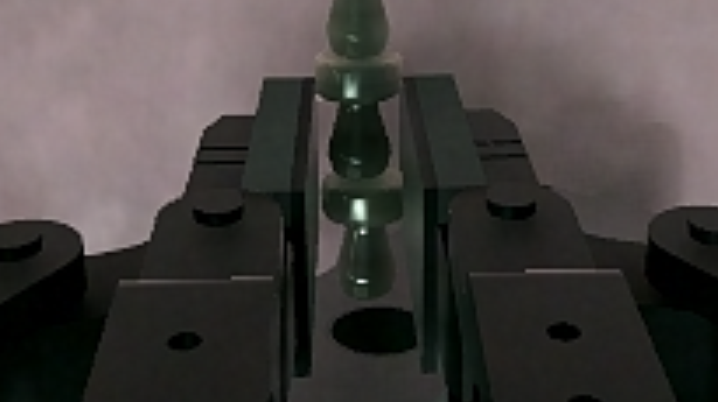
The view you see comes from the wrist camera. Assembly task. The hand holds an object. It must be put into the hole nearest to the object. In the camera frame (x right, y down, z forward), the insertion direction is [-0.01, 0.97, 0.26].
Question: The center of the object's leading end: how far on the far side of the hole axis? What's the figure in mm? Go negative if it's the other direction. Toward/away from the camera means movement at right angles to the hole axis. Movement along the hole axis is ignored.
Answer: 0
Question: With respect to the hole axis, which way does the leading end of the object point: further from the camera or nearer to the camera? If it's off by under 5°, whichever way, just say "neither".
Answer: neither
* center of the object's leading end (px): (366, 291)
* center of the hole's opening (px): (380, 329)
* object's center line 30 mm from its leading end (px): (363, 74)
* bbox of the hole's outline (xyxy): [330, 306, 430, 355]
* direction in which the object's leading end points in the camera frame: [0.01, 0.97, 0.22]
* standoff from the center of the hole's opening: 6 mm
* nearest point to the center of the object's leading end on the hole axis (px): (380, 291)
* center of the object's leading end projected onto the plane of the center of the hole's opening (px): (366, 329)
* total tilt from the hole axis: 2°
